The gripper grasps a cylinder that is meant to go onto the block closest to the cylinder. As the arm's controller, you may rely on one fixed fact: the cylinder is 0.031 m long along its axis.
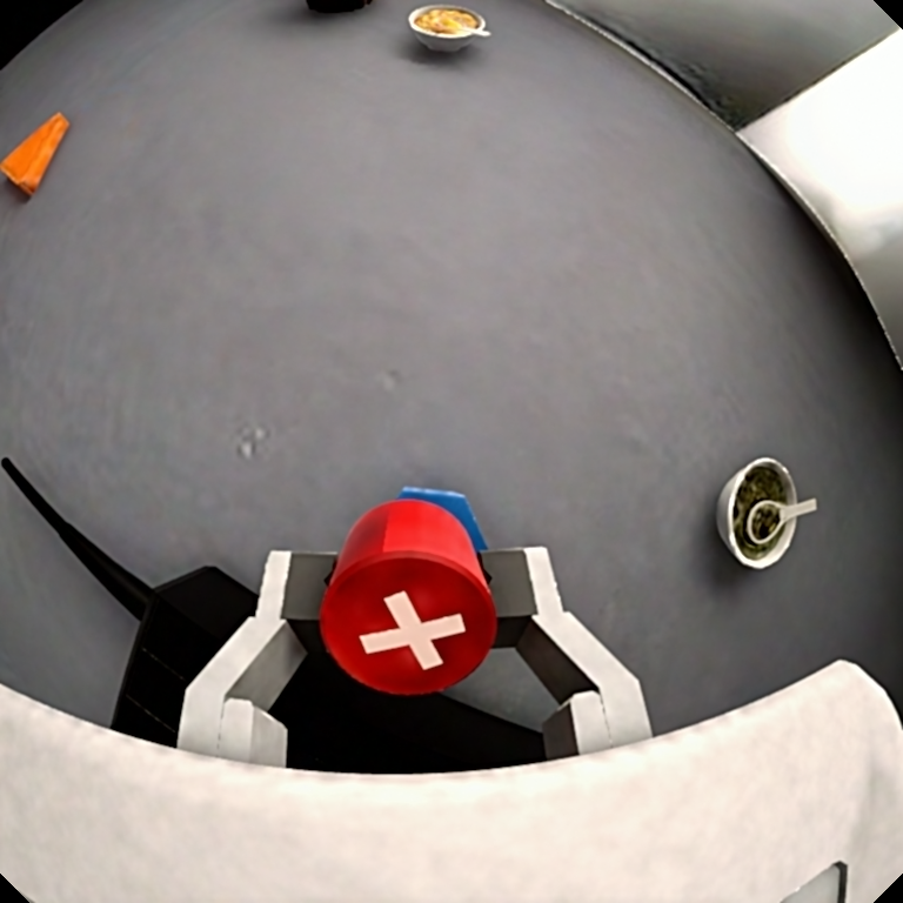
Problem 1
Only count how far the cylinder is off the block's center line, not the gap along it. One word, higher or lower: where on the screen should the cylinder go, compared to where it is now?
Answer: higher

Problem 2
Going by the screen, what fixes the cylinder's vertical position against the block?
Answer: Bring it higher

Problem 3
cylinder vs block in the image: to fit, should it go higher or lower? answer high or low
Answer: high

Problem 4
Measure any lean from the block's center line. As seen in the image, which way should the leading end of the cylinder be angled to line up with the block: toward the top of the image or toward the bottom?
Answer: bottom

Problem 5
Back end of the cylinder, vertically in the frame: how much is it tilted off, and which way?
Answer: 13°, down

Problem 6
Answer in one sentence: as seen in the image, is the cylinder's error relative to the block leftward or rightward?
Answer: Its error is leftward.

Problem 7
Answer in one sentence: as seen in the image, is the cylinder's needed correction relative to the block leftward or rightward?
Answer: Its needed correction is rightward.

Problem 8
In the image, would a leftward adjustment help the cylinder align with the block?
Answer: No
